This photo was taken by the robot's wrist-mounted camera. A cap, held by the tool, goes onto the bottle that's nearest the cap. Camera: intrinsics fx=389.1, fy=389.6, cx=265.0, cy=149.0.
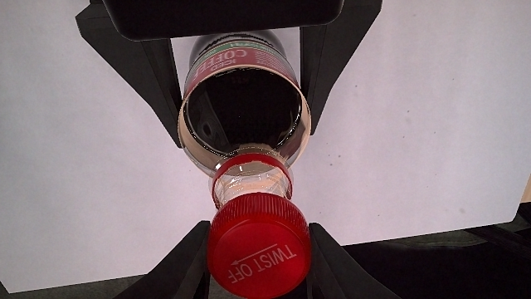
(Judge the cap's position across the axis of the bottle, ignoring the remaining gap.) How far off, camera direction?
7 mm too close to the camera.
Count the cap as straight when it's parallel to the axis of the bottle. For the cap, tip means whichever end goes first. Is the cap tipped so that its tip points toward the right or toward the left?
Its tip points toward the right.
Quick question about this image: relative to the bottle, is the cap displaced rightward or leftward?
It's displaced rightward.
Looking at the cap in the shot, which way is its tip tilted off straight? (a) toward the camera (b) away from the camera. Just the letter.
b
